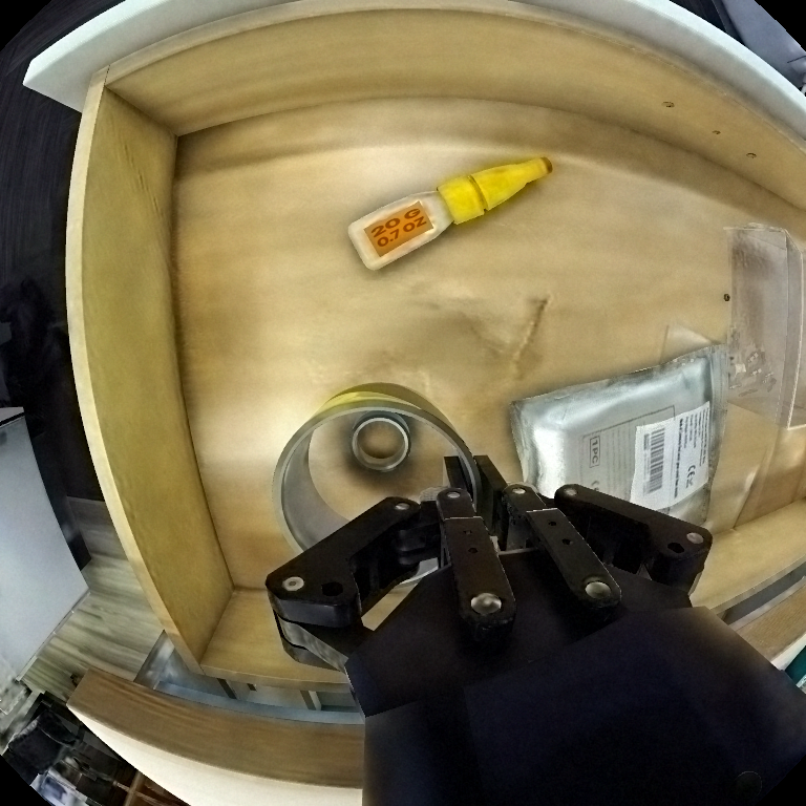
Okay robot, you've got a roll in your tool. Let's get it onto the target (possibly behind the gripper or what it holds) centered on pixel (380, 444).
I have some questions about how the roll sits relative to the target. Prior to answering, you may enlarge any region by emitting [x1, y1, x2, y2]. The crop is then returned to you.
[300, 340, 540, 580]
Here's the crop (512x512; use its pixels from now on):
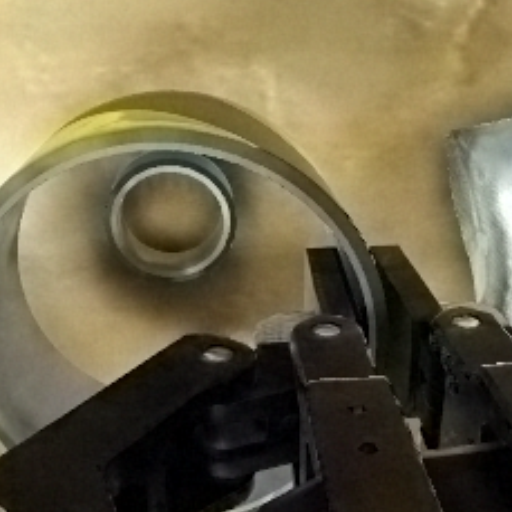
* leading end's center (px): (171, 262)
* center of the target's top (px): (170, 222)
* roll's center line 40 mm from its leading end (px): (164, 327)
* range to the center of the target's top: 20.4 cm
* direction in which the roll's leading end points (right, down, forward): [-0.02, -0.17, 0.98]
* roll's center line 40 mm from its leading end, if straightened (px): (166, 342)

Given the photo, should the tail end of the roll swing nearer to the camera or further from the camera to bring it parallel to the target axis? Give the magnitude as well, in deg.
further, 5°

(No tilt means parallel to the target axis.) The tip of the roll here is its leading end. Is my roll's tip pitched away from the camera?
Yes.

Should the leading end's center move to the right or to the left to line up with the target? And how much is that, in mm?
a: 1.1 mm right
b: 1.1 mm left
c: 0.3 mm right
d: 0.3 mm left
b

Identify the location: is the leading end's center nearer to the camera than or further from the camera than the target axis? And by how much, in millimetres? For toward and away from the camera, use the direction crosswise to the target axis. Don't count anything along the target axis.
further, 6.4 mm
